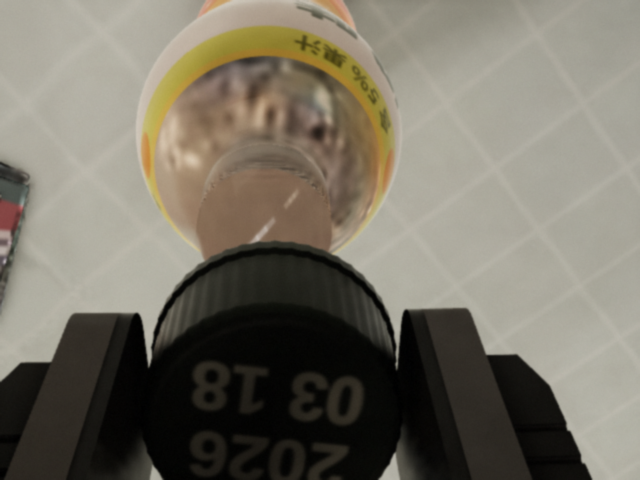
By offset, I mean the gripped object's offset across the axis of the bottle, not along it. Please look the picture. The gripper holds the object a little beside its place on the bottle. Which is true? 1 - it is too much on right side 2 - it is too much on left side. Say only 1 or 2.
1
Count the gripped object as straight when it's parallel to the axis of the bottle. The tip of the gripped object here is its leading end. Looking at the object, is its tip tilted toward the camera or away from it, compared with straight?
away
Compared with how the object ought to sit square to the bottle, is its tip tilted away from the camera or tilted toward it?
Away from the camera
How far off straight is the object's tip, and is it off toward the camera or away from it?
2.3°, away from the camera
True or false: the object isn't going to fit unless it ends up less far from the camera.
False
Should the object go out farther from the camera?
Yes
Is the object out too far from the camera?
No
